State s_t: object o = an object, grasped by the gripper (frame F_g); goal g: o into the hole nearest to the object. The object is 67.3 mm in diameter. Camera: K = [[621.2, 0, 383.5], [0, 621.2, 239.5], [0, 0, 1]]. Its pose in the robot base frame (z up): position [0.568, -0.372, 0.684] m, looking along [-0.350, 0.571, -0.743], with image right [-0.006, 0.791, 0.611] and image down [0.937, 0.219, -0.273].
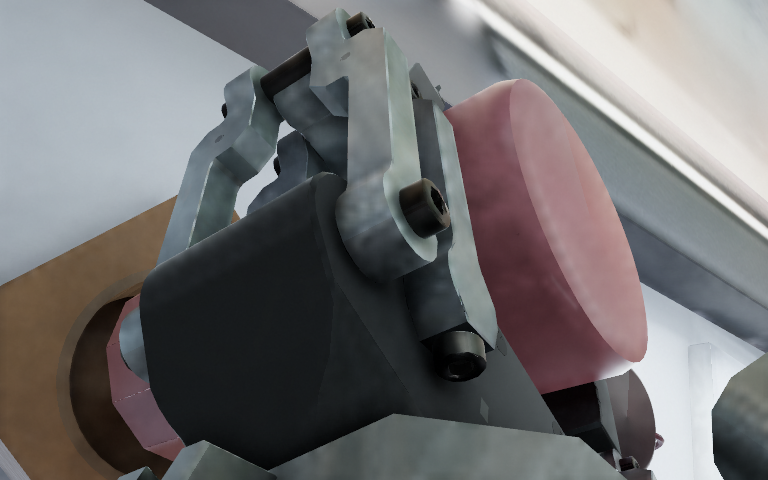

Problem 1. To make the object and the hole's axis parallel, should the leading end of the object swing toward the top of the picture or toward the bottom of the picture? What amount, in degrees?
Up, 3 deg

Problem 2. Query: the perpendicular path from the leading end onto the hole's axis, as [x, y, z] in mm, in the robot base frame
[1.1, 0.0, 0.0]

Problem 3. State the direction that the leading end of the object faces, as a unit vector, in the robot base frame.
[0.16, -0.26, -0.95]

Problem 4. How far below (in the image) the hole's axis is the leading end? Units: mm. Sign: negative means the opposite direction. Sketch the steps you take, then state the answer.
Leading end at [194, 368], hole at [181, 375]
Gap along the axis ≈ 11.0 mm
Pushed straight in, it lands at [181, 372]
Its miss has a component of 3.1 px toward the top of the picture
Scale that way ≈ 3.02 px/mm
Offset = 3.1 / 3.02 = 1.0 mm
Final answer: -1.0

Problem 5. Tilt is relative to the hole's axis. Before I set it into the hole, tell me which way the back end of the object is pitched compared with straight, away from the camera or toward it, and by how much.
Away from the camera by 17°

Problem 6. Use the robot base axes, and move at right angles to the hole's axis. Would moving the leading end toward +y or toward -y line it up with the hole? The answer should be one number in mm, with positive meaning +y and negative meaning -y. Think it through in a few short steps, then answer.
Move toward the bottom of the picture ≈ 1.0 mm, along [0.93, 0.38, 0.00]
Move further from the camera ≈ -0.4 mm, along [-0.38, 0.93, 0.00]
y: 1.0 × 0.38 + -0.4 × 0.93 = 0.0 mm
Final answer: 0.0

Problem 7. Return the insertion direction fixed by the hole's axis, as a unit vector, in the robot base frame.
[0.00, 0.00, -1.00]

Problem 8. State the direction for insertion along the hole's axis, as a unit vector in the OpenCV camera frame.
[-0.61, 0.27, 0.74]

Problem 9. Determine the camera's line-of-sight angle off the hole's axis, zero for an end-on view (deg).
21 deg

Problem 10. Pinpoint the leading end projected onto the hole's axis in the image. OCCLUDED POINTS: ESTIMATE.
[194, 371]
